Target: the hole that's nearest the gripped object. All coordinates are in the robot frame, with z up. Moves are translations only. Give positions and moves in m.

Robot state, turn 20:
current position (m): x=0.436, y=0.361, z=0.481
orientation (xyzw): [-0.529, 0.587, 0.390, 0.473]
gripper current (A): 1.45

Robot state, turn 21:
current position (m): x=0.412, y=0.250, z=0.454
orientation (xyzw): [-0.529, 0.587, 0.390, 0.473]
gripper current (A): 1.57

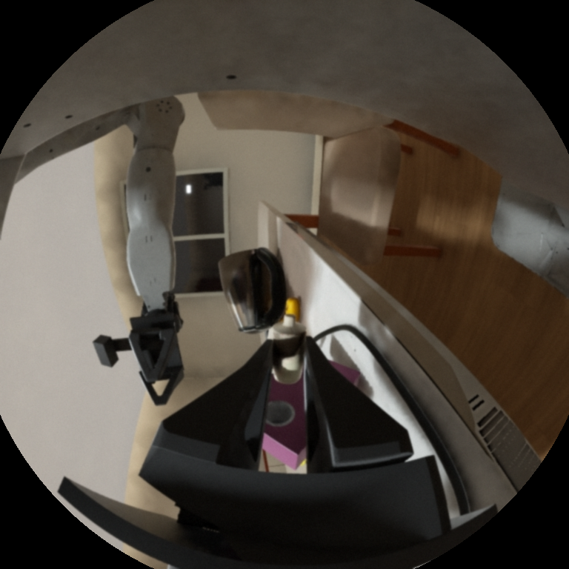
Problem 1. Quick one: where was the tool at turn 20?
x=0.436, y=0.361, z=0.481
